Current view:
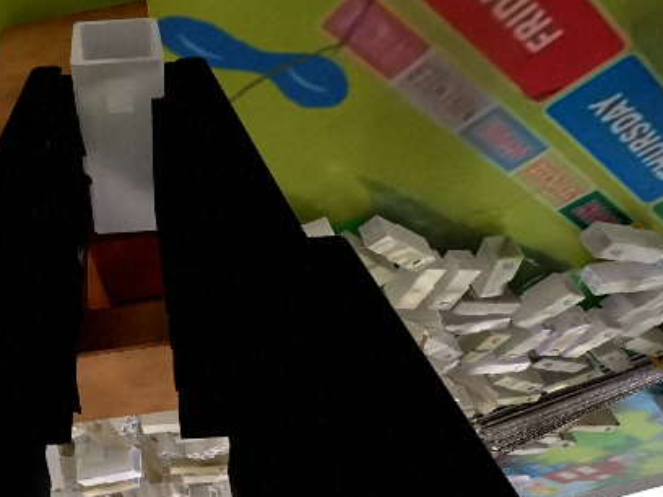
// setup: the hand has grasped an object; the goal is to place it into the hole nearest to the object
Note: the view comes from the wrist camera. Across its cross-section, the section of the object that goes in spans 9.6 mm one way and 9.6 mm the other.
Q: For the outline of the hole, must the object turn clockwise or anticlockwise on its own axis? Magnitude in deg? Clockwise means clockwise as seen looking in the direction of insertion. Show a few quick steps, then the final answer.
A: Across its leading end, its midline runs from (95, 209) to (159, 205)
Matched to the hole, that would run from (95, 209) to (159, 205)
So it's rolled about 0°
So: 0°
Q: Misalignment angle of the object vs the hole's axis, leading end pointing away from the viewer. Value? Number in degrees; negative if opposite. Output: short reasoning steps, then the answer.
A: Leading end at (127, 207)
20 mm back along its center line: (119, 85)
If it were straight, that would be at (94, 95)
The difference has a component of 3.0 px away from the viewer
At about 5.22 px/mm, that's 3.0 / 5.22 = 0.6 mm
Its back end leans asin(0.6 / 20) = 2° that way, so its leading end points toward the viewer
So: -2
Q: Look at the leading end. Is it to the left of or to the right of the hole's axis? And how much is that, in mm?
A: 3.0 mm right
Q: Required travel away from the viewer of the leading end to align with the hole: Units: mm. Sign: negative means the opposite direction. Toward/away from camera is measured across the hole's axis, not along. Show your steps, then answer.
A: Leading end at (127, 207), hole at (124, 270)
Gap along the axis ≈ 6.1 mm
Pushed straight in, it lands at (135, 234)
Its miss has a component of 30.7 px away from the viewer
Scale that way ≈ 5.88 px/mm
Offset = 30.7 / 5.88 = 5.2 mm
So: -5.2
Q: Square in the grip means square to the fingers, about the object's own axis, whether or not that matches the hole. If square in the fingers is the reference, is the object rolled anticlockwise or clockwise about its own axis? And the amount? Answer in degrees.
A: 0°
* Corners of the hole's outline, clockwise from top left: (88, 245), (157, 234), (164, 298), (87, 310)
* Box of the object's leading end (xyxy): [94, 182, 162, 233]
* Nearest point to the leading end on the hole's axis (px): (115, 243)
